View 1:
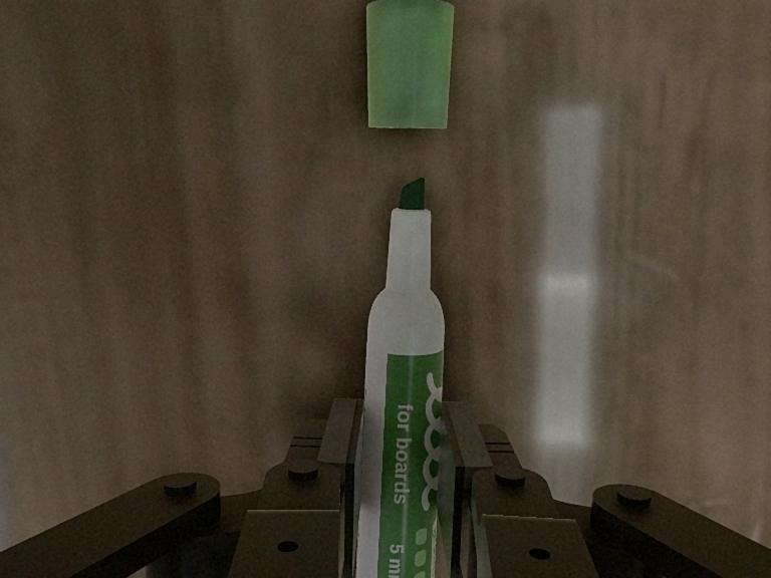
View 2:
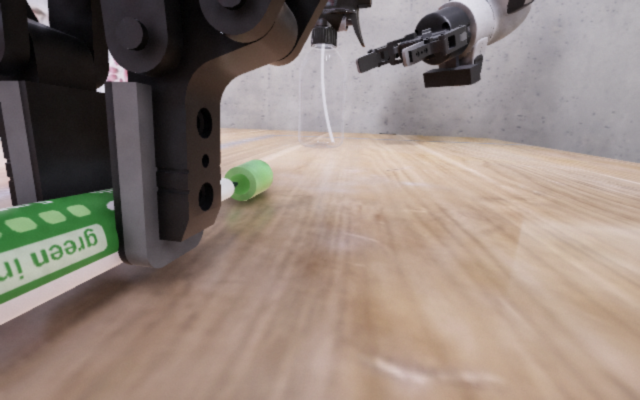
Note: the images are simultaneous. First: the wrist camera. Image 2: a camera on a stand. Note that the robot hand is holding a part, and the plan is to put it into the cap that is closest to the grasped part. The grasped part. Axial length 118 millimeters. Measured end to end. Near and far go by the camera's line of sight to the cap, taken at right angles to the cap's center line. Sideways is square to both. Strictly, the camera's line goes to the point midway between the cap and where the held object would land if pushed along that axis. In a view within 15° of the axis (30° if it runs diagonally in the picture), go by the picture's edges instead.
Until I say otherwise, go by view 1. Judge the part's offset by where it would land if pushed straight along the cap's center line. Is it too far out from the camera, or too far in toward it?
Too far in toward the camera, 1.8 mm.
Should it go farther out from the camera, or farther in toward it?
Farther out from the camera, 1.8 mm.
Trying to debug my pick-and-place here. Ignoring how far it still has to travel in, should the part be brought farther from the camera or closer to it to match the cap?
Farther
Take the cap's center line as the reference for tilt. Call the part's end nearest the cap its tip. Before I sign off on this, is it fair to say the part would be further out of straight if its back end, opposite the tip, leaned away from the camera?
No
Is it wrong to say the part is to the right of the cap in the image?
No
